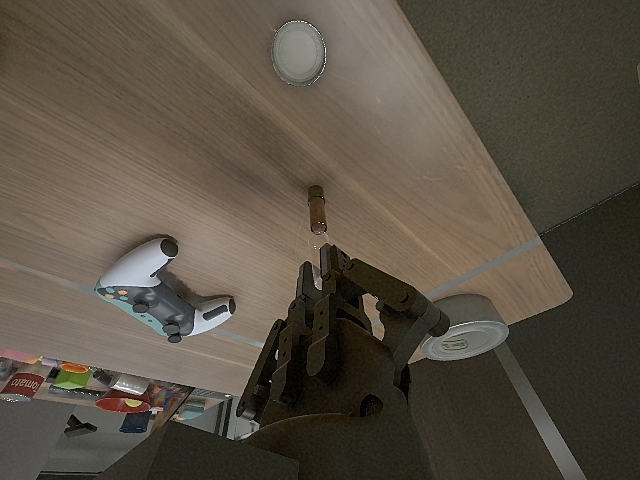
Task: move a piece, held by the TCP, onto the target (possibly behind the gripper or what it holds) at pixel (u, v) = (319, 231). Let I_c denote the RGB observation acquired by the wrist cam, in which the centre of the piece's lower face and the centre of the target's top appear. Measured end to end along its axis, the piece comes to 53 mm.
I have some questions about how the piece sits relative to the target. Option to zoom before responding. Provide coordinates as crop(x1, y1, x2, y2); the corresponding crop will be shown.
crop(290, 170, 390, 270)
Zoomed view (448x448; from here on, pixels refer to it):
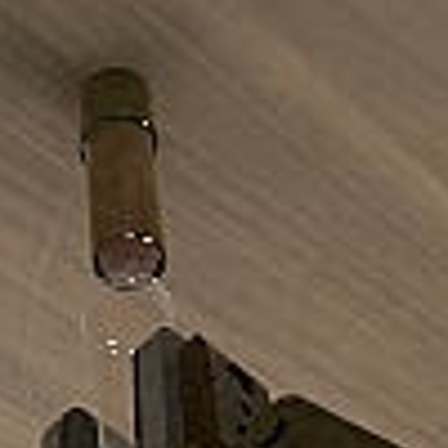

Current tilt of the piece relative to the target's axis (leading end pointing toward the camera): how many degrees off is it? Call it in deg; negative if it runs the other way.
-5

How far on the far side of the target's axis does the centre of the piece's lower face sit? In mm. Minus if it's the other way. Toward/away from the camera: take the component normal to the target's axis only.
+5.9

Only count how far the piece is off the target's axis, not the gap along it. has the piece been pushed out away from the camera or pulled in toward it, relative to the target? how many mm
pushed out away from the camera, 5.9 mm

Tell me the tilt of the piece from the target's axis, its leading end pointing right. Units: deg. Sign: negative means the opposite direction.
-4
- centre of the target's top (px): (130, 273)
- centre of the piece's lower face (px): (125, 309)
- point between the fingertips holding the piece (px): (146, 430)
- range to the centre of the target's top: 23.3 cm
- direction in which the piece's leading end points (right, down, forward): [-0.12, -0.61, 0.78]
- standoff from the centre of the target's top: 3.8 mm
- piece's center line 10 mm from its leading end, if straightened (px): (128, 344)
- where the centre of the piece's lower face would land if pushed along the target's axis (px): (124, 296)
